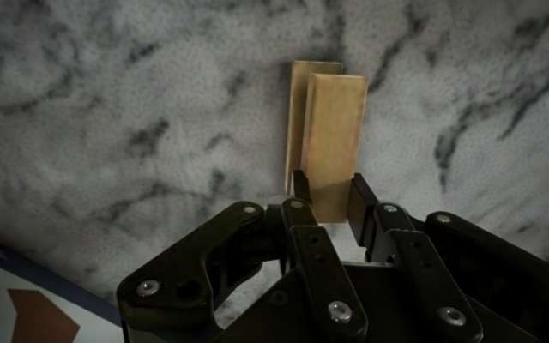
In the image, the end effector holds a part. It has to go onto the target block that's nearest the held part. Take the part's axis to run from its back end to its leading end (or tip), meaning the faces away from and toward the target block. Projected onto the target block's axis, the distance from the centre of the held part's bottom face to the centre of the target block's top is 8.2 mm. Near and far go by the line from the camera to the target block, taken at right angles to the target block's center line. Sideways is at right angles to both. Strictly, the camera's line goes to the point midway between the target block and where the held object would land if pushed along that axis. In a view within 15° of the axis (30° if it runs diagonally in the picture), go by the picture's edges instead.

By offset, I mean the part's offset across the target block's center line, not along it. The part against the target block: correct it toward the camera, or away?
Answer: toward the camera
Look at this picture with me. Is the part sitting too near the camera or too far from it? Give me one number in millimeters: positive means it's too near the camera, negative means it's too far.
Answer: -6.9 mm
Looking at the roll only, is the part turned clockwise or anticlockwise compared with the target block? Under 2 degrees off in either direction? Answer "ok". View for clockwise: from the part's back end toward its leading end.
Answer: ok
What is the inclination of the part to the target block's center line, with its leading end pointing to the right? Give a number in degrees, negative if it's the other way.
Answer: -3
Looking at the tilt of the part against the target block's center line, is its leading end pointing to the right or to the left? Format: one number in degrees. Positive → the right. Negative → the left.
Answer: -3
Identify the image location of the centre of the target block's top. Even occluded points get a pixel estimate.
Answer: (312, 134)
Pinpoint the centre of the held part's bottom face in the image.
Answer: (325, 147)
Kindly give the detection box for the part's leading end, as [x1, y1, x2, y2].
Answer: [296, 73, 358, 210]
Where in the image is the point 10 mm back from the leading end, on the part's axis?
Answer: (330, 153)
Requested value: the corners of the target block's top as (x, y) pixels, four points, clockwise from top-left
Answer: (293, 61), (343, 63), (328, 196), (286, 196)
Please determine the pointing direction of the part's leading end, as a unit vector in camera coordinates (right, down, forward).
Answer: [-0.10, -0.37, 0.92]
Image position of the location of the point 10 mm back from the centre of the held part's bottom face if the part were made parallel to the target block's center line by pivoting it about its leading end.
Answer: (328, 154)
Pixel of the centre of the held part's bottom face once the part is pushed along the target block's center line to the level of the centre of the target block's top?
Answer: (322, 143)
